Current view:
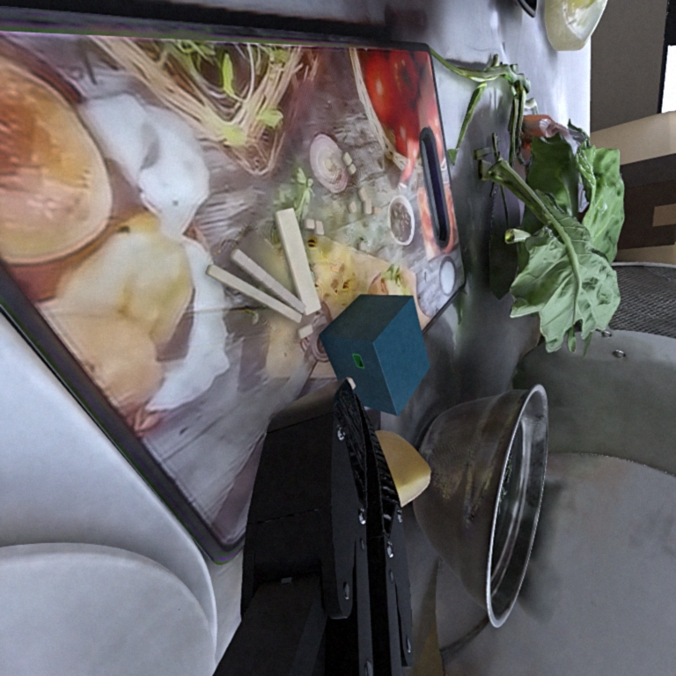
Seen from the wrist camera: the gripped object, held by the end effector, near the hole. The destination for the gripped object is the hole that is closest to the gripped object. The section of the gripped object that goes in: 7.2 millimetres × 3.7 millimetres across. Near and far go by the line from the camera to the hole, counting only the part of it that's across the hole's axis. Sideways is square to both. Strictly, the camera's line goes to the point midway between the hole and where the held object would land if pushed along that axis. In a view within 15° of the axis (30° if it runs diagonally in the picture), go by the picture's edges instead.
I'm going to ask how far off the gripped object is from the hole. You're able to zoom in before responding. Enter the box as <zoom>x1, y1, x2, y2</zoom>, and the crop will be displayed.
<zoom>300, 320, 400, 420</zoom>
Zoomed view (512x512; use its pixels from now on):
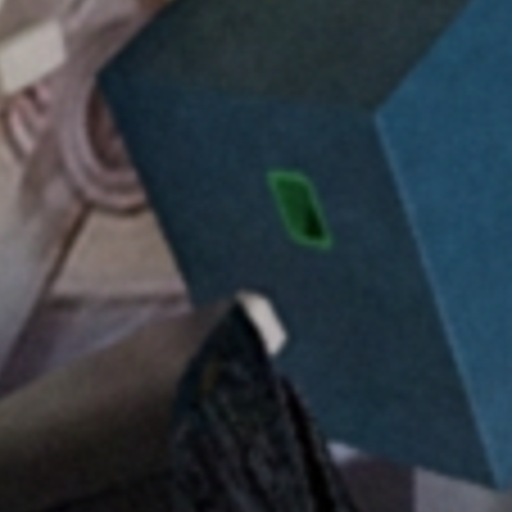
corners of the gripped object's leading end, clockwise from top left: (239, 285), (265, 294), (289, 338), (262, 328)
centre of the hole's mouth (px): (299, 209)
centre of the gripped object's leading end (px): (264, 311)
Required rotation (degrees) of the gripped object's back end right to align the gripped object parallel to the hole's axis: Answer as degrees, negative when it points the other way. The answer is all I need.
0
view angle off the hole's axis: 56°
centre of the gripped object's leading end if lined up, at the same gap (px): (241, 278)
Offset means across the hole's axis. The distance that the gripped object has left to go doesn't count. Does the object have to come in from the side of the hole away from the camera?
Yes
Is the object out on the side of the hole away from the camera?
Yes
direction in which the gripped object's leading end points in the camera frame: [0.61, -0.65, 0.45]
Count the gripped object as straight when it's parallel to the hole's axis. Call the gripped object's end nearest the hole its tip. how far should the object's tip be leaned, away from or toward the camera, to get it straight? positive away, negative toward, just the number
+8°
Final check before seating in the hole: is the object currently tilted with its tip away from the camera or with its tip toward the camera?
It is tilted with its tip 8° toward the camera.
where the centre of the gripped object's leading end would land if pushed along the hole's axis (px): (321, 241)
